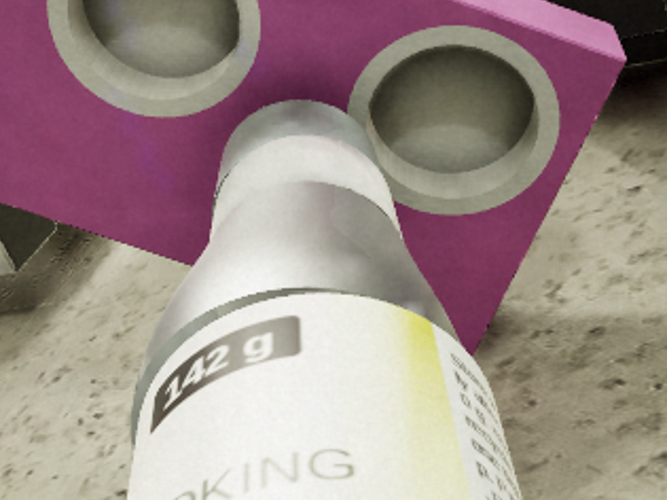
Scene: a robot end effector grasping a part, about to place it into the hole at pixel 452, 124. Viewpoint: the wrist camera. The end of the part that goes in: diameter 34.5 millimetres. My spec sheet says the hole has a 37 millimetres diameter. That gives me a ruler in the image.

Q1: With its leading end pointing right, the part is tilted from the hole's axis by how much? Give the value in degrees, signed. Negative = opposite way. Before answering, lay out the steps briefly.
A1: Leading end at (299, 168)
50 mm back along its center line: (306, 295)
If it were straight, that would be at (274, 296)
The difference has a component of 32.6 px right
At about 5.64 px/mm, that's 32.6 / 5.64 = 5.8 mm
Its back end leans asin(5.8 / 50) = 7° that way, so its leading end points left
So: -7

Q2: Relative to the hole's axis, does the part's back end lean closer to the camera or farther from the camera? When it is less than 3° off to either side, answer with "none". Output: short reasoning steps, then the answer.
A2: If it were straight, the part would be seen about 28° from end-on
It's seen about 27° from end-on
Its back end leans 28 - 27 = 1° closer to the camera, so its leading end points farther from the camera
So: none

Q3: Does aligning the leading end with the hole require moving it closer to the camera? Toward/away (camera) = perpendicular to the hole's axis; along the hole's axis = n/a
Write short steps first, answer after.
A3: Leading end at (299, 168), hole at (452, 124)
Gap along the axis ≈ 9.4 mm
Pushed straight in, it lands at (303, 148)
Its miss has a component of 34.3 px farther from the camera
Scale that way ≈ 4.14 px/mm
Offset = 34.3 / 4.14 = 8.3 mm
So: Yes

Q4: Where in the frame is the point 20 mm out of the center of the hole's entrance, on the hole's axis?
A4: (454, 166)
